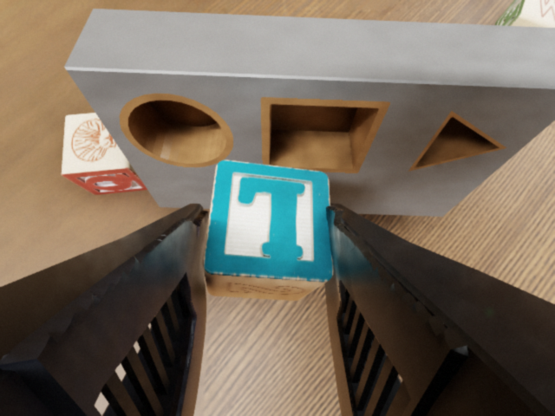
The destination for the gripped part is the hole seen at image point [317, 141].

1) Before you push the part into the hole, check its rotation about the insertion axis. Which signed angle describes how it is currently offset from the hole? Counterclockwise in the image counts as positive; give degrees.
-8°

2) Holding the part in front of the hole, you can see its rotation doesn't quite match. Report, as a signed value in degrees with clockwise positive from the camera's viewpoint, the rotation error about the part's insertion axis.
+8 degrees

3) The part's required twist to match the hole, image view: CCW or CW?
CCW

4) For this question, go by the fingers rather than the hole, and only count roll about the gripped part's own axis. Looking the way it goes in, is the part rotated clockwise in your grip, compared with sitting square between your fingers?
Yes

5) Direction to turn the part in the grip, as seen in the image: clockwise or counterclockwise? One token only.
counterclockwise

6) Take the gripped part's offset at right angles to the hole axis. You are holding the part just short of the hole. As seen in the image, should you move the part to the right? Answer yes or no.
Yes

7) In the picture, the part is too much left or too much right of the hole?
Too much left

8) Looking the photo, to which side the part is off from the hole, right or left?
Left

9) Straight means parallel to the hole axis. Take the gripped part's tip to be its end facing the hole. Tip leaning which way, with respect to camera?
Toward the camera.

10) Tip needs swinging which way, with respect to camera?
Away from the camera.

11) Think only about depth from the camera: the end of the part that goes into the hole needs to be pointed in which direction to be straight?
Away from the camera
